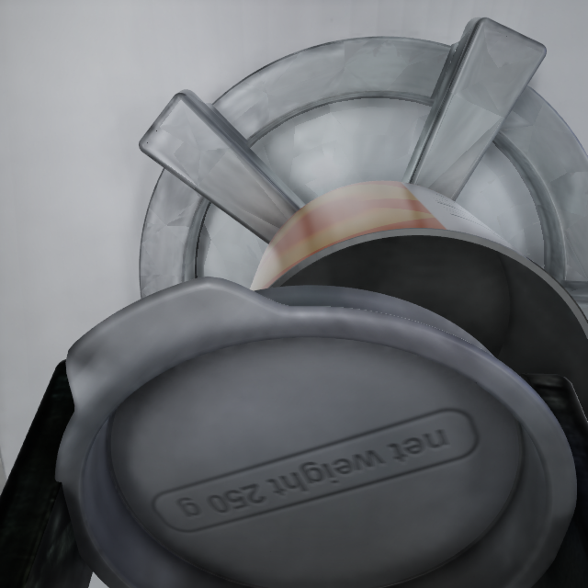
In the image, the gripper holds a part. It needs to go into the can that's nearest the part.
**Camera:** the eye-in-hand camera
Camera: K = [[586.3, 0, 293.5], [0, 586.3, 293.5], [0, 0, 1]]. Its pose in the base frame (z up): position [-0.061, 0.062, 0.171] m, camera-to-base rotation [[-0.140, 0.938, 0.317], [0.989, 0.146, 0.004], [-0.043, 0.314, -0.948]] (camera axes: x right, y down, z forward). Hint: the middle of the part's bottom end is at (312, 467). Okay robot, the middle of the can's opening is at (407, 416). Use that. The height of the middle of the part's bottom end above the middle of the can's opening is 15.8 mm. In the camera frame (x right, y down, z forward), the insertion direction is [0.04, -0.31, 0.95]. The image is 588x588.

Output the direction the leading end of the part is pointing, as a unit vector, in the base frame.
[-0.22, -0.04, -0.98]

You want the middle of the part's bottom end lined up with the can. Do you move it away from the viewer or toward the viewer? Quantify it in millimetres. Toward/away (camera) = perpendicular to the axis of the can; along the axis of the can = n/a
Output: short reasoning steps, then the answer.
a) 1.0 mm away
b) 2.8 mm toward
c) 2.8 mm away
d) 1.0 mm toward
Leading end at (312, 467), can at (407, 416)
Gap along the axis ≈ 15.8 mm
Pushed straight in, it lands at (313, 411)
Its miss has a component of 14.6 px toward the viewer
Scale that way ≈ 5.27 px/mm
Offset = 14.6 / 5.27 = 2.8 mm
Answer: c

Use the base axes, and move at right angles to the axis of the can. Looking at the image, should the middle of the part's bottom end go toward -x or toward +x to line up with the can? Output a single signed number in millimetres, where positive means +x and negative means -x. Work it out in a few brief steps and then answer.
Move to the right ≈ 15.5 mm, along [-0.28, 0.96, 0.00]
Move away from the viewer ≈ 2.8 mm, along [0.96, 0.28, 0.00]
x: 15.5 × -0.28 + 2.8 × 0.96 = -1.7 mm
Answer: -1.7

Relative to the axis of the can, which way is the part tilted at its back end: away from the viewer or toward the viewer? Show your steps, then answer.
If it were straight, the part would be seen about 35° from end-on
It's seen about 48° from end-on
Its back end leans 48 - 35 = 13° away from the viewer, so its leading end points toward the viewer
Answer: Away

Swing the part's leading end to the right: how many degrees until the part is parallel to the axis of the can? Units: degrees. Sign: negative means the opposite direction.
-1

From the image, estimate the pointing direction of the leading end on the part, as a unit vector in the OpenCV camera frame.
[0.04, -0.52, 0.86]

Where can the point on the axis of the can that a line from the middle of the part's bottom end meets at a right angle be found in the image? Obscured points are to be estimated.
(422, 473)
